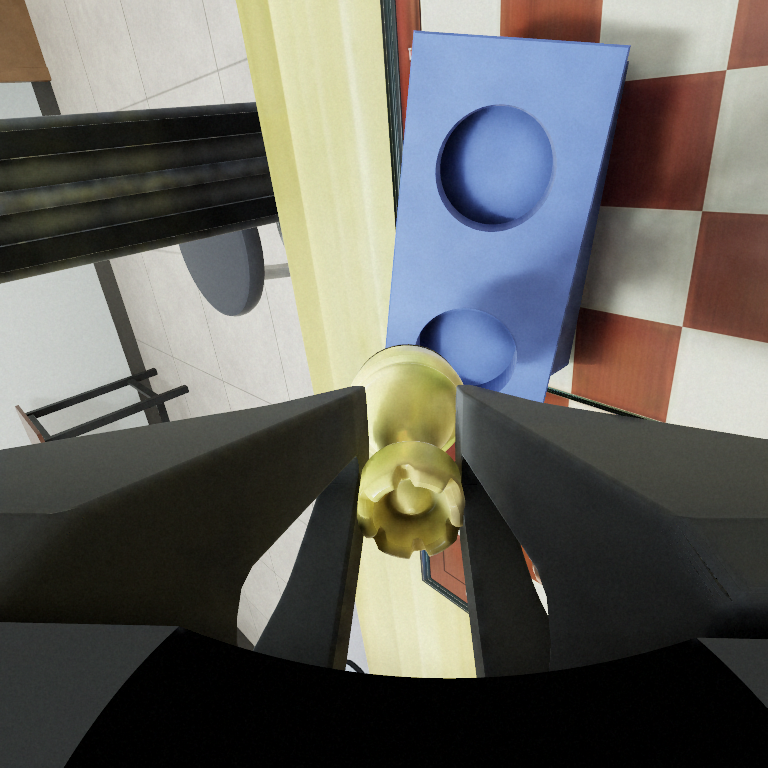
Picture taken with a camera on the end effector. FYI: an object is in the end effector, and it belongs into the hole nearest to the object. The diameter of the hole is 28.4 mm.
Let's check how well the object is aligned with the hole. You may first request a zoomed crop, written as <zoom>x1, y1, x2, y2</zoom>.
<zoom>230, 180, 590, 540</zoom>
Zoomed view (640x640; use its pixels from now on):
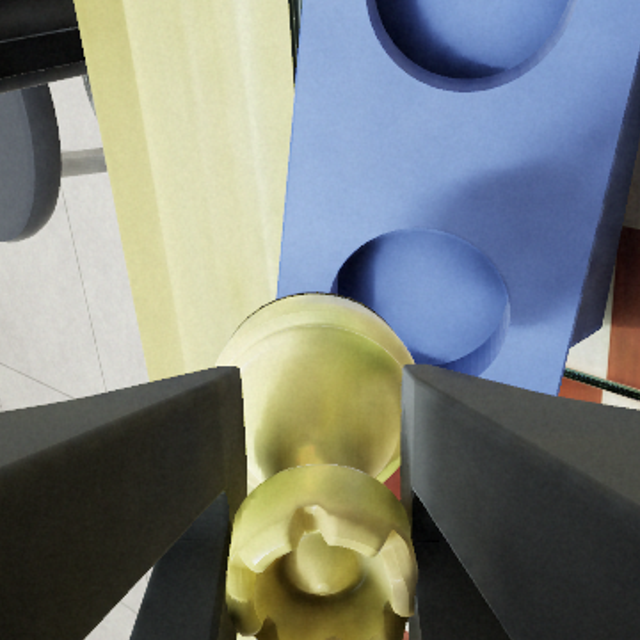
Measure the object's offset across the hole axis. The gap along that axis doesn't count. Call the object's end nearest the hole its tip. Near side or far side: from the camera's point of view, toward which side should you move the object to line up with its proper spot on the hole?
Far side
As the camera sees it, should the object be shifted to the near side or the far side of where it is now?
the far side
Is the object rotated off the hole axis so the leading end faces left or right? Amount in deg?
Left, 10.1°
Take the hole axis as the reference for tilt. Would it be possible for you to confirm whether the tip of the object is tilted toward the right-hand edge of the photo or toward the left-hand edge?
It is tilted toward the left-hand edge.
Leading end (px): (313, 379)
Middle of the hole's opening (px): (416, 315)
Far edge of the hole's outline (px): (395, 392)
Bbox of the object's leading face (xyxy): [218, 290, 408, 460]
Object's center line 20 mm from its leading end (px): (317, 464)
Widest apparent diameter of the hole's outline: 183 px
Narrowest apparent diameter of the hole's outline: 167 px
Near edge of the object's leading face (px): (333, 292)
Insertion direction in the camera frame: [0.19, -0.42, 0.88]
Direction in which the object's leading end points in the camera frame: [0.02, -0.43, 0.90]
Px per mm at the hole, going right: 6.4
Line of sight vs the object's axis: 26.7°
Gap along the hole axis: 36 mm
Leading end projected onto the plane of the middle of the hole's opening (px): (349, 278)
